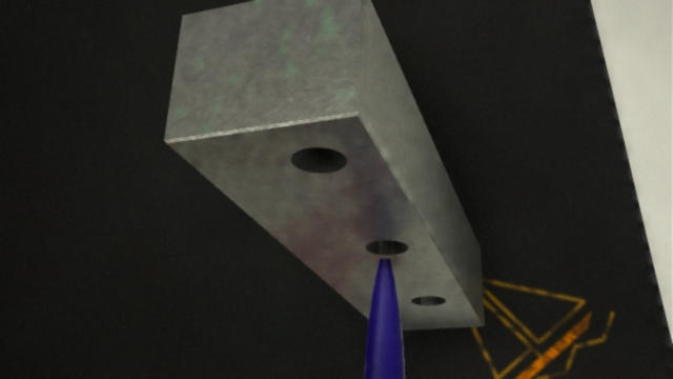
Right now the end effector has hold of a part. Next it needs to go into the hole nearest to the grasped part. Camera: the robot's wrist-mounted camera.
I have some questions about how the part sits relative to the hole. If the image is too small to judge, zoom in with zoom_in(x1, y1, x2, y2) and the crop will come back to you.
zoom_in(290, 169, 500, 379)
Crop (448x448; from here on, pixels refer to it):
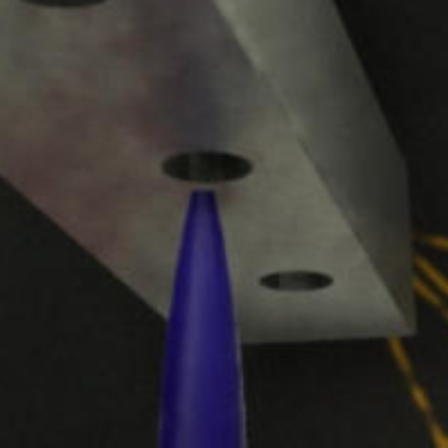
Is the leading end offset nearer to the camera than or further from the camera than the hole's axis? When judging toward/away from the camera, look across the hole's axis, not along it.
Further
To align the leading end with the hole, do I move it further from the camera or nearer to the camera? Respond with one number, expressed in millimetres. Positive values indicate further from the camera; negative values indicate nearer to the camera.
-3.6
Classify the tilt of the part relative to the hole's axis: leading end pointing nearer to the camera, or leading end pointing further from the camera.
Nearer
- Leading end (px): (202, 190)
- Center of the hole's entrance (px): (207, 167)
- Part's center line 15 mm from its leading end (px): (202, 332)
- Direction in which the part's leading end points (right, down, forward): [0.02, -0.99, 0.17]
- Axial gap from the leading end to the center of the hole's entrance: 1.4 mm
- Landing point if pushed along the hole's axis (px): (202, 178)
